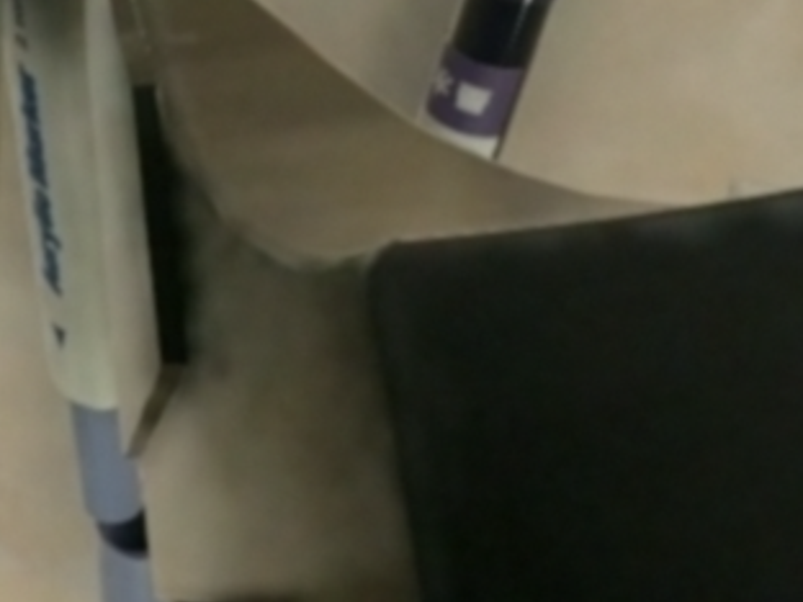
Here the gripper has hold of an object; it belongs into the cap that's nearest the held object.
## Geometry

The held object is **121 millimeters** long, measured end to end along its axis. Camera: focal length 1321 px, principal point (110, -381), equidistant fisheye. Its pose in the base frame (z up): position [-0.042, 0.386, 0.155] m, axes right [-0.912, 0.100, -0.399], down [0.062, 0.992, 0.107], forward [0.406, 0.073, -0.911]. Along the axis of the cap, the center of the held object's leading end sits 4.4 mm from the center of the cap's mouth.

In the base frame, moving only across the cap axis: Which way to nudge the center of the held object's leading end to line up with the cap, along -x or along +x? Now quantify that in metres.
-x, 0.0043 m
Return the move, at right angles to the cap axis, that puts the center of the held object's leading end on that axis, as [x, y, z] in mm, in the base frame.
[-4.3, 0.4, 0.7]
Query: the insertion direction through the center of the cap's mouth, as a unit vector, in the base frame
[0.08, 1.00, 0.00]
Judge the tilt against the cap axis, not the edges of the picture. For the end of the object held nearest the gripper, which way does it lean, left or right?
left
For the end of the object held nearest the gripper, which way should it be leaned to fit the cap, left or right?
right
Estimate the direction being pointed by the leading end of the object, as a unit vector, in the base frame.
[0.07, 0.99, -0.11]
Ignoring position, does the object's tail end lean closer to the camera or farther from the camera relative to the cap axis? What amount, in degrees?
closer, 5.4°
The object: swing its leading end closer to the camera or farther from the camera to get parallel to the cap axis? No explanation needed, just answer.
closer
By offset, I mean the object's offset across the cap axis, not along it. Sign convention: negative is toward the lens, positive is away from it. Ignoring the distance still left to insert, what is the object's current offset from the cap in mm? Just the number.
2.4
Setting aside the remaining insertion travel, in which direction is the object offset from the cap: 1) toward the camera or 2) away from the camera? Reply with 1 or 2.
2
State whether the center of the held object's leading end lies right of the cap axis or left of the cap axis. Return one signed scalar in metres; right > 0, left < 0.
-0.0036
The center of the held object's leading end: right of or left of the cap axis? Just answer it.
left
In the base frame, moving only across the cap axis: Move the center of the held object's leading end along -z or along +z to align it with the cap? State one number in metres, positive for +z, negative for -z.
0.0007
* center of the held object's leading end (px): (113, 500)
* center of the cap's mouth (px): (138, 529)
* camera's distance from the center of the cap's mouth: 21.5 cm
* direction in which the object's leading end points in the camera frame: [0.08, 0.98, 0.20]
